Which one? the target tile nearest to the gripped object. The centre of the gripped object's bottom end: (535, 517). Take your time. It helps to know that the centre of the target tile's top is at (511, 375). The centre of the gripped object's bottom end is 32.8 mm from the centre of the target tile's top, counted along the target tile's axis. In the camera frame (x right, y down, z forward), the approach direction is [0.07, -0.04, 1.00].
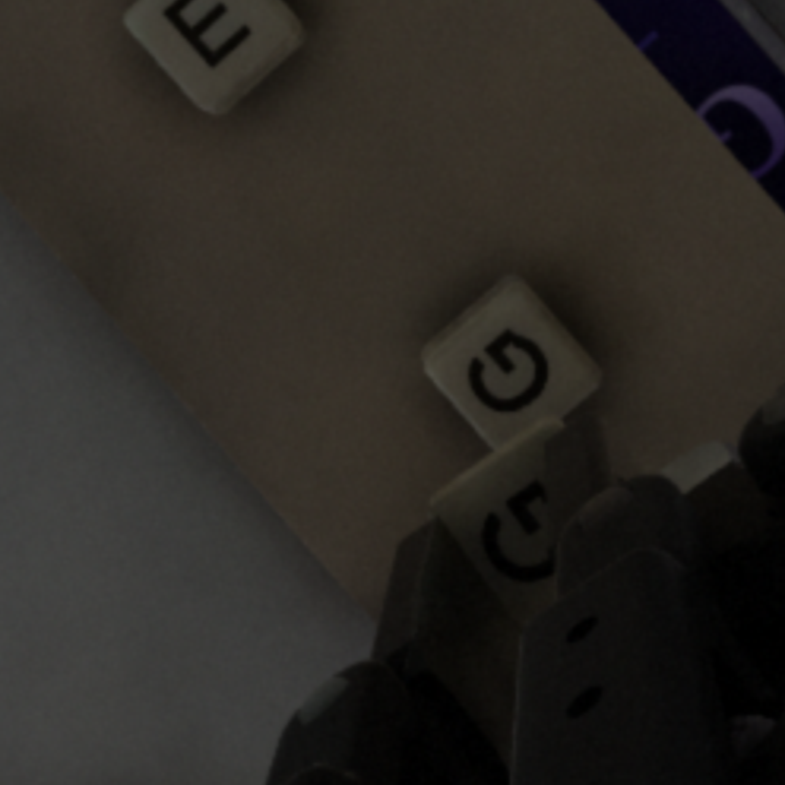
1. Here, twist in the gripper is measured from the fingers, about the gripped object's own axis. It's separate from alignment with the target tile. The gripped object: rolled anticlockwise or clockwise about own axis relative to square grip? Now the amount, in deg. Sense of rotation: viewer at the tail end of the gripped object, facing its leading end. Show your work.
Across its leading end, its midline runs from (470, 563) to (599, 471)
Square in the fingers, that would run from (470, 563) to (599, 471)
So it's rolled about 0°
Answer: 0 degrees
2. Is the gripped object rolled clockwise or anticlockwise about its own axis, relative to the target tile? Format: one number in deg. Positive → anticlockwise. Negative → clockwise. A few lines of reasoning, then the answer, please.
Across its leading end, its midline runs from (470, 563) to (599, 471)
Matched to the target tile, that would run from (475, 569) to (594, 465)
So it's rolled about 6° clockwise
Answer: -6
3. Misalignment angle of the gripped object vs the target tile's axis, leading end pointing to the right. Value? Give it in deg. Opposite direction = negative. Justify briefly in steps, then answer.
Leading end at (535, 517)
10 mm back along its center line: (536, 549)
If it were straight, that would be at (530, 550)
The difference has a component of 6.0 px to the right
At about 8.81 px/mm, that's 6.0 / 8.81 = 0.7 mm
Its tail end leans asin(0.7 / 10) = 4° that way, so its leading end points to the left
Answer: -4
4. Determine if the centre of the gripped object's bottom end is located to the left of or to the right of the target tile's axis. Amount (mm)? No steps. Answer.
right, 6.7 mm
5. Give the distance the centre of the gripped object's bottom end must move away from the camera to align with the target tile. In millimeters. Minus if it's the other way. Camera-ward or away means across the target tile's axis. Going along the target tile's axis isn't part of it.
-7.3
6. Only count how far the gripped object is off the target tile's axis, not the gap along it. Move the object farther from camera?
No
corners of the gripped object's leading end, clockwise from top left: (424, 499), (553, 407), (645, 535), (517, 627)
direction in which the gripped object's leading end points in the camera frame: [0.00, -0.03, 1.00]
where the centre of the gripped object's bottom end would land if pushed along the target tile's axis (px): (547, 433)
